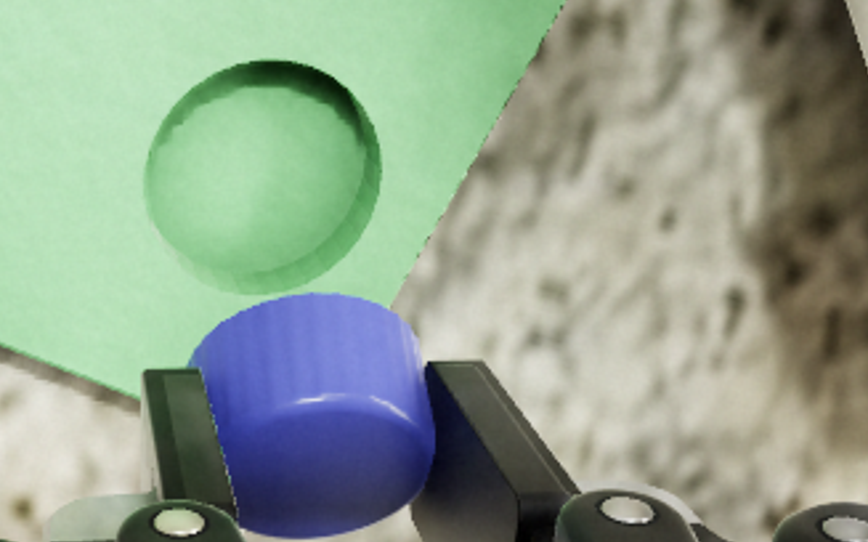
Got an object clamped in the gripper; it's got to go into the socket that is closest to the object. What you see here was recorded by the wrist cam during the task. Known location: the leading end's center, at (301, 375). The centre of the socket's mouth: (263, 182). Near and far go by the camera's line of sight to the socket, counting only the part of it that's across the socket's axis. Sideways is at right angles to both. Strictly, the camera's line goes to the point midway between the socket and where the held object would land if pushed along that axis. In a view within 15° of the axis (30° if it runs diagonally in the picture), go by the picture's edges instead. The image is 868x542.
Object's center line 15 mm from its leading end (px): (315, 466)
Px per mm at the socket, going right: 7.0
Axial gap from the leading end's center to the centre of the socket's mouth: 30.5 mm
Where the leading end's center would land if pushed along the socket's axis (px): (262, 292)
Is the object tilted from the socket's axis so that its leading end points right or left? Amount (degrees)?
Right, 14°
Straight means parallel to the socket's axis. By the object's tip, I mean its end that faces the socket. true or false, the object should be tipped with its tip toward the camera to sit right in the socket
false
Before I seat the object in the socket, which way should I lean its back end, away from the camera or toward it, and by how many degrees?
Toward the camera, by 22 degrees.
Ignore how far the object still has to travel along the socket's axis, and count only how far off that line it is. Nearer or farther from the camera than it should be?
farther
